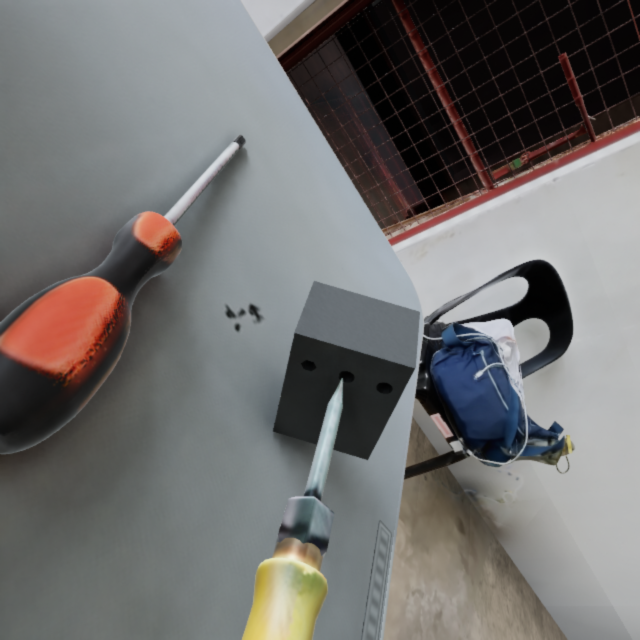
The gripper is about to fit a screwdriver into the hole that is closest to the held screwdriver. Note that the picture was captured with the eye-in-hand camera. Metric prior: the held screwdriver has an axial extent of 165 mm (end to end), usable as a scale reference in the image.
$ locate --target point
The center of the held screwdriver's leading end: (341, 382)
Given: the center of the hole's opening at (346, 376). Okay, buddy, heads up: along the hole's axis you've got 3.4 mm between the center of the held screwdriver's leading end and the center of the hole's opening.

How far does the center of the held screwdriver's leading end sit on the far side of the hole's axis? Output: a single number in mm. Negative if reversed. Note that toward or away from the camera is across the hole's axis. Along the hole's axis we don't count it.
0
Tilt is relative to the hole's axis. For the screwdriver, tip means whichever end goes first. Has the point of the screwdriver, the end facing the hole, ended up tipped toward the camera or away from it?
Away from it
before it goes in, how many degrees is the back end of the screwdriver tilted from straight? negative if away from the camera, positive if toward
+5°
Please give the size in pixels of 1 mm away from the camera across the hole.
1.6
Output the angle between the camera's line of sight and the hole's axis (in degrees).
48
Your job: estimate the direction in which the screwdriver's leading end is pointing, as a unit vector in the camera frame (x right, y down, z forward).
[0.21, -0.58, 0.79]
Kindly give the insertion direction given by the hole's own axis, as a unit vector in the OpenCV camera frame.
[0.21, -0.64, 0.74]
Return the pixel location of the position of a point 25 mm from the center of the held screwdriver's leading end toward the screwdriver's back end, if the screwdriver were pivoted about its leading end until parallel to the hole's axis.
(329, 433)
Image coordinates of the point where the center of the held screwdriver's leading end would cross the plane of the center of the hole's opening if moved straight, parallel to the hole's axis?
(342, 376)
